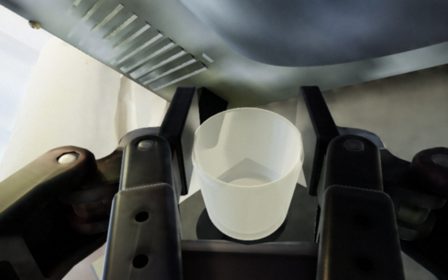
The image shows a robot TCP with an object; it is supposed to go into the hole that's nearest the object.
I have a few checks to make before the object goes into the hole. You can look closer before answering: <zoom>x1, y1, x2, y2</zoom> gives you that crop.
<zoom>140, 60, 360, 280</zoom>
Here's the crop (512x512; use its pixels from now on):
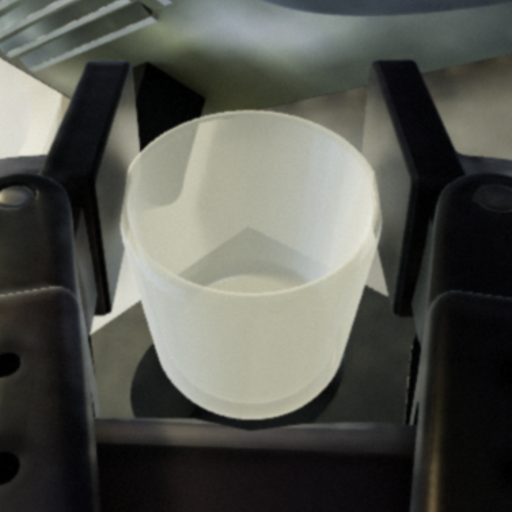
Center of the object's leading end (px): (249, 340)
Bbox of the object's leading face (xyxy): [159, 270, 340, 423]
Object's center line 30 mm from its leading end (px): (249, 231)
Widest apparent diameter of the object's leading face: 181 px
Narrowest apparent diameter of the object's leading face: 153 px
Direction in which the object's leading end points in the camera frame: [0.05, 0.71, 0.71]
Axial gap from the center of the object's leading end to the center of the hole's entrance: 5.8 mm
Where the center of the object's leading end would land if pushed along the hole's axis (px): (256, 363)
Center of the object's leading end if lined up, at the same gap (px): (227, 345)
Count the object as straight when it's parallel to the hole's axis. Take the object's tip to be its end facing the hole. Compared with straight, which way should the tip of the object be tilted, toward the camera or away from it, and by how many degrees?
Toward the camera, 17°
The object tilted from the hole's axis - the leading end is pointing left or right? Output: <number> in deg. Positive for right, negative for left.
-10
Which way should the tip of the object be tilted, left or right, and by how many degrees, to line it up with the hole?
Right, 10 degrees
